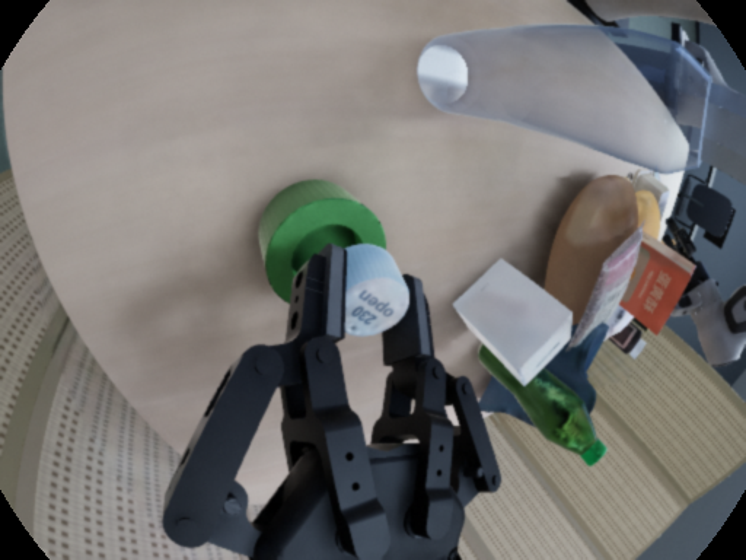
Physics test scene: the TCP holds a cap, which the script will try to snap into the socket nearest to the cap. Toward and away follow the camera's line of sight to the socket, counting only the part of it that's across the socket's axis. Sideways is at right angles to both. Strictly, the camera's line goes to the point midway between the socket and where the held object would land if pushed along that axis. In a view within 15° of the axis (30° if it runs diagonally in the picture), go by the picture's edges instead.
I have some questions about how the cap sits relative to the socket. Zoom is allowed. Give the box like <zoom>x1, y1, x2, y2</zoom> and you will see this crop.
<zoom>250, 160, 430, 340</zoom>
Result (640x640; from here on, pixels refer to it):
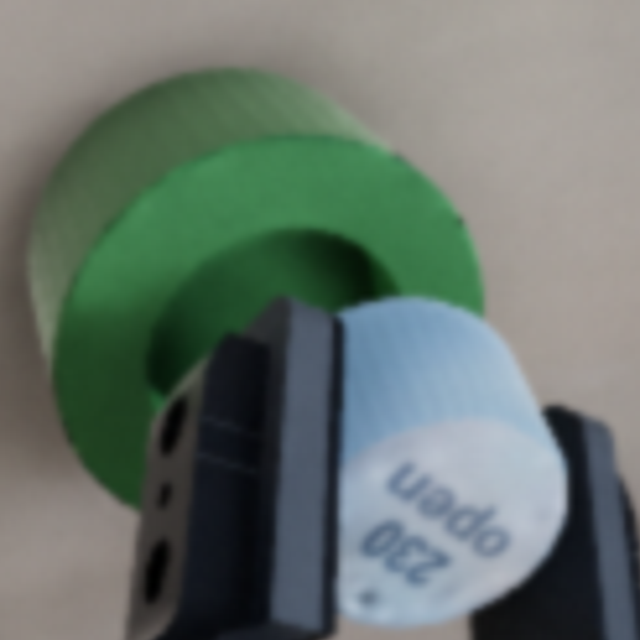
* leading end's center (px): (386, 410)
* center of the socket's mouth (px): (280, 355)
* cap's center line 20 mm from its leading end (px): (429, 519)
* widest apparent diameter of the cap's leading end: 270 px
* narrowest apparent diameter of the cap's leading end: 207 px
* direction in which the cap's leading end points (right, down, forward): [-0.27, -0.61, 0.74]
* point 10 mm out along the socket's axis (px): (303, 390)
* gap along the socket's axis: 21.5 mm
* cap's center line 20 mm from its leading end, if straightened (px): (455, 503)
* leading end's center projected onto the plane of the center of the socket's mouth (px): (329, 332)

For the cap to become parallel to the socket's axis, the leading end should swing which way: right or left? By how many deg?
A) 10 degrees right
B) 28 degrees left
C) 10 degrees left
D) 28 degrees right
C

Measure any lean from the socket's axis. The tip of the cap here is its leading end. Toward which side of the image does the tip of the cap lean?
Right
